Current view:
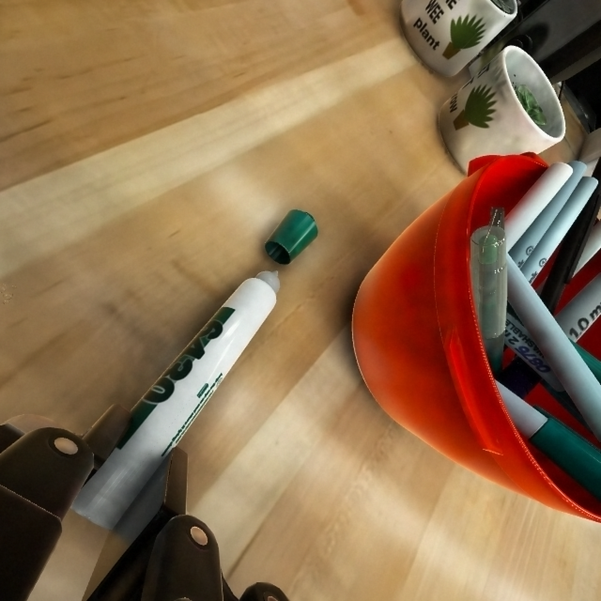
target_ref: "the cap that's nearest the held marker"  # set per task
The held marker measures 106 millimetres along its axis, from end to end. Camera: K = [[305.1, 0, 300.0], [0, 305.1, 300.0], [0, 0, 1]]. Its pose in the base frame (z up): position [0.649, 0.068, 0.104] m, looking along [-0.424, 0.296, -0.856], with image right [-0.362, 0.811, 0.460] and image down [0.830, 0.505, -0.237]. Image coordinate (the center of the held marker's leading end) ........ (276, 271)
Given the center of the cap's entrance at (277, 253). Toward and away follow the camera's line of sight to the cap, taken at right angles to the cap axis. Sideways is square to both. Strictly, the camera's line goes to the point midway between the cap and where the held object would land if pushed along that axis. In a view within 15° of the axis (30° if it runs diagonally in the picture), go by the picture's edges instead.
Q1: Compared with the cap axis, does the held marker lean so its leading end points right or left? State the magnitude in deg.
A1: left, 1.2°
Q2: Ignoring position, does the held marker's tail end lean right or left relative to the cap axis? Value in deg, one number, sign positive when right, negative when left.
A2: 1.2
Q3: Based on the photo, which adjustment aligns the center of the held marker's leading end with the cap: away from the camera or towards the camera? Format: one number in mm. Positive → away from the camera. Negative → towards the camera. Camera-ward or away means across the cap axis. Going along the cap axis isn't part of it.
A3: -4
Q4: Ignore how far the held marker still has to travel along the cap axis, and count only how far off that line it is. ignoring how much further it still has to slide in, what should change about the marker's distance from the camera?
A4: make it closer
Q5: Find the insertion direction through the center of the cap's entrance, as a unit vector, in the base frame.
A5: [-0.98, 0.21, 0.00]
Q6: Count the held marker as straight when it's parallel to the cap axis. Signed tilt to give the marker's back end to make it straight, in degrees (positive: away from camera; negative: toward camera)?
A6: +10.2°
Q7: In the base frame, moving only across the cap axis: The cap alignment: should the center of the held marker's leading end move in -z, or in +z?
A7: +z
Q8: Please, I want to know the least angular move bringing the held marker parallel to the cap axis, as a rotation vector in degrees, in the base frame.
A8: [2, 10, 0]
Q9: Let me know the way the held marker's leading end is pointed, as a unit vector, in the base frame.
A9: [-0.97, 0.19, -0.17]
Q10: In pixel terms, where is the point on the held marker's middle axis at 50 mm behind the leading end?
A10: (213, 351)
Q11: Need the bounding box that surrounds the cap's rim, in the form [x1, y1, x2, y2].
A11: [265, 241, 289, 264]
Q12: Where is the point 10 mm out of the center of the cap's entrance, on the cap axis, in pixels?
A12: (265, 267)
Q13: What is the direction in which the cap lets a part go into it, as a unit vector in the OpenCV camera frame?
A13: [0.52, -0.71, 0.47]
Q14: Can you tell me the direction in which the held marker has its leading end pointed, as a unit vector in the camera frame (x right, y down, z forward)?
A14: [0.43, -0.66, 0.62]
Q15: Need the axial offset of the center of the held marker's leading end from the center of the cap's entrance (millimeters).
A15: 6 mm
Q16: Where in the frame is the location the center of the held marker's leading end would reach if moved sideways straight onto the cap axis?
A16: (270, 261)
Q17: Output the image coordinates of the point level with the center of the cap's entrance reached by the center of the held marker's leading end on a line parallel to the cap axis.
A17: (283, 263)
